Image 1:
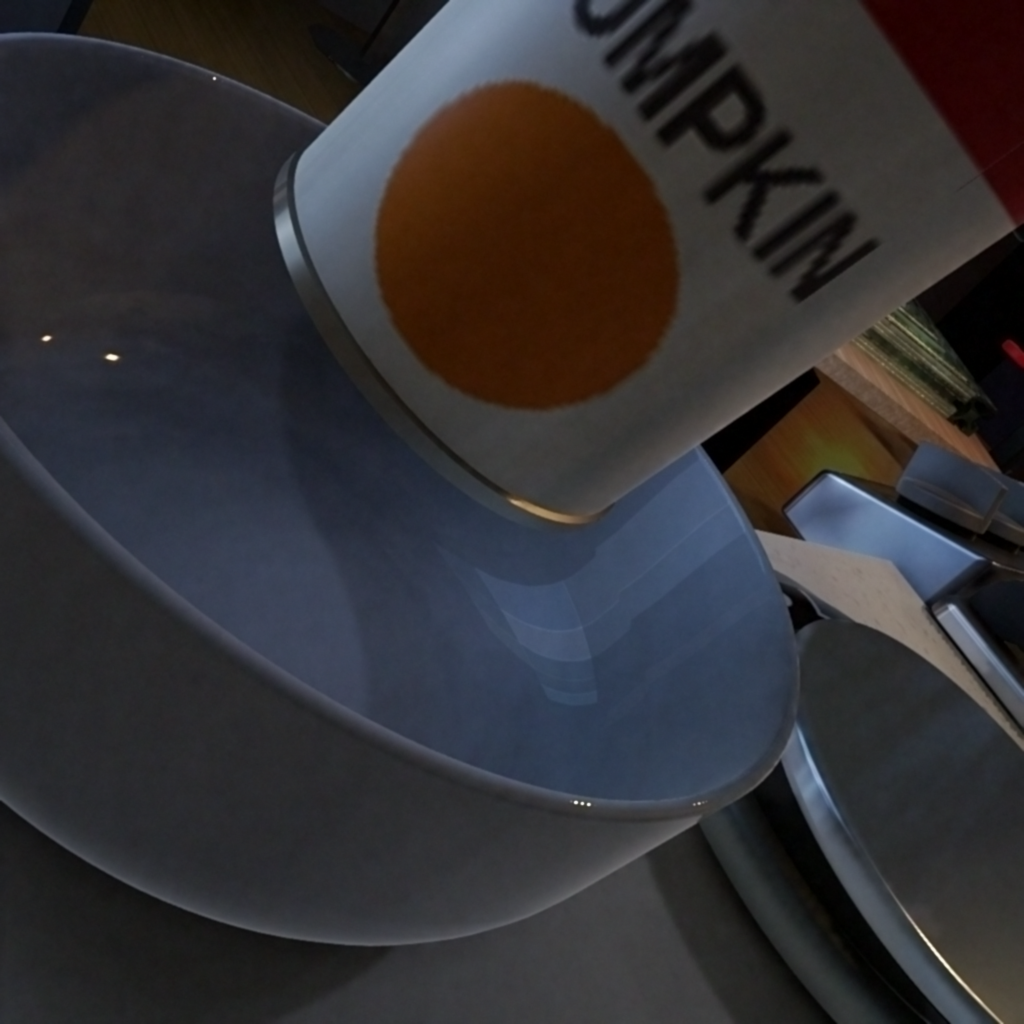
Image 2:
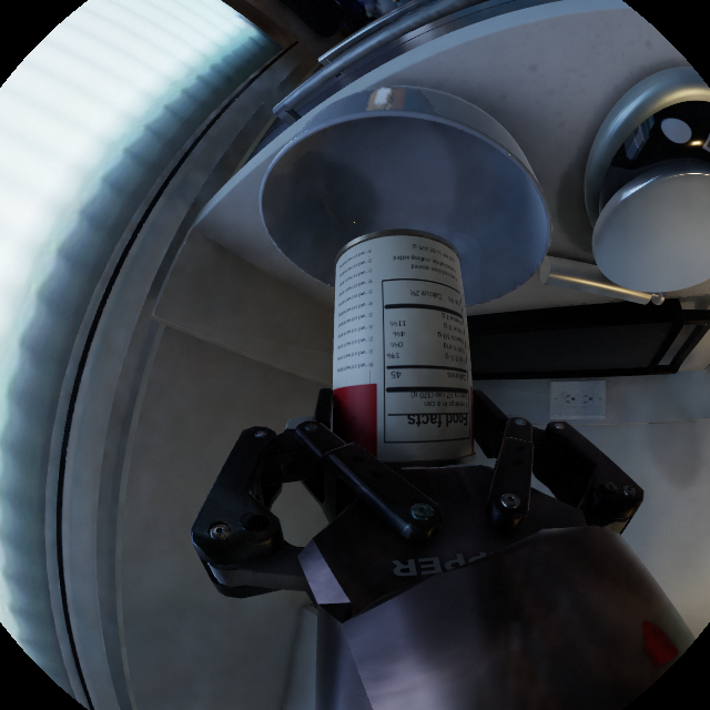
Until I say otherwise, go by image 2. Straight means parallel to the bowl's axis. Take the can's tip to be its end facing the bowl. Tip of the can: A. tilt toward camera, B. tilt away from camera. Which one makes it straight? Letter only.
B

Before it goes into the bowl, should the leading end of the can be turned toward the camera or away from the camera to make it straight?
away

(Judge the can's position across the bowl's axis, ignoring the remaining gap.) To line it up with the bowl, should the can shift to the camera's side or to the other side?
the camera's side

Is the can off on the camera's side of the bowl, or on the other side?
the other side

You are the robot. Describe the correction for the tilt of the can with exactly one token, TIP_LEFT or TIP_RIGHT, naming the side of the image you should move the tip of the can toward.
TIP_RIGHT
